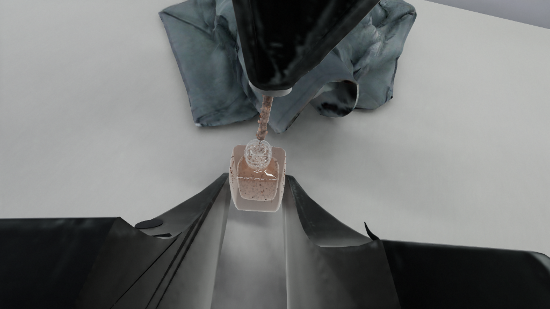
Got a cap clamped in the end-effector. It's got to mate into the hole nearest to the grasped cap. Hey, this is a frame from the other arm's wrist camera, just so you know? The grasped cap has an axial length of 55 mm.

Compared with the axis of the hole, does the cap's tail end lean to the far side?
Yes
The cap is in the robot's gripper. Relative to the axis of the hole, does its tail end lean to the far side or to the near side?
Far side
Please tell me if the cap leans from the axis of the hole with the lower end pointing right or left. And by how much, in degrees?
Left, 6°
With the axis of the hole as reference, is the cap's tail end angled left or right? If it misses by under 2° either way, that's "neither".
Right
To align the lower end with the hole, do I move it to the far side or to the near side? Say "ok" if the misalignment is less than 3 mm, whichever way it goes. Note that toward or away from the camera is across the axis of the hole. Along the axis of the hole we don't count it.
ok
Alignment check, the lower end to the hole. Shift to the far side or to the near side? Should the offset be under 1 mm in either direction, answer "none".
none
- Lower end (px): (259, 138)
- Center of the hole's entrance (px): (258, 148)
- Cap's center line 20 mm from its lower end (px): (267, 96)
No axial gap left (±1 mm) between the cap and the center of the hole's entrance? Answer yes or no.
No
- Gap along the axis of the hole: 6 mm
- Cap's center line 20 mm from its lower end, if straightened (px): (261, 102)
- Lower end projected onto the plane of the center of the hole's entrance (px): (259, 147)
